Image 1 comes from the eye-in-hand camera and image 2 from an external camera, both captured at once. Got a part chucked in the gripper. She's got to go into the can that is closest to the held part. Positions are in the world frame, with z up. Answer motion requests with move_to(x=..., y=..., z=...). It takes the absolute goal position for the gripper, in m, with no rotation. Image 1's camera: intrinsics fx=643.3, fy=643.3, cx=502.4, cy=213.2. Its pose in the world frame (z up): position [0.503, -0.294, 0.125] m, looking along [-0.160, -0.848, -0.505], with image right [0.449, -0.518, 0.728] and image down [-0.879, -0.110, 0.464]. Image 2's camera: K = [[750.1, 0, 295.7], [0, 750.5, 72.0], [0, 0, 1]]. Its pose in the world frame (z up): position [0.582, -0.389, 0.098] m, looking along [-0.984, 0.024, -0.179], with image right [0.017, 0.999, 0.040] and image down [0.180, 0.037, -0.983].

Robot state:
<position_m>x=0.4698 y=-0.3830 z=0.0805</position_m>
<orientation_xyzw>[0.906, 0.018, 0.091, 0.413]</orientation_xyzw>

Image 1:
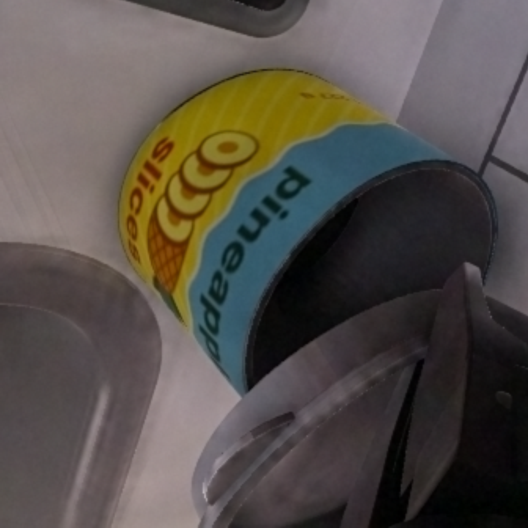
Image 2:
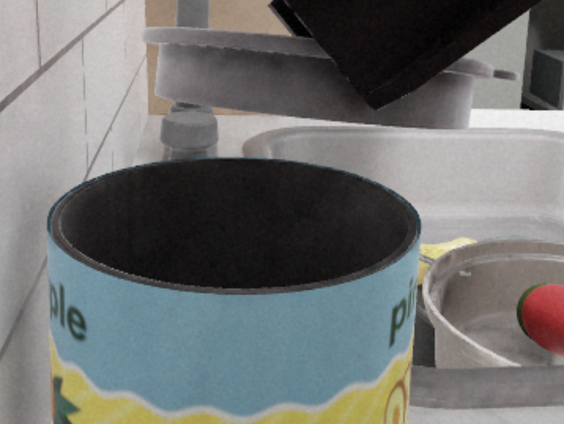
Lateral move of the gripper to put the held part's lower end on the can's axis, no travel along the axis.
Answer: move_to(x=0.4829, y=-0.3958, z=0.0805)
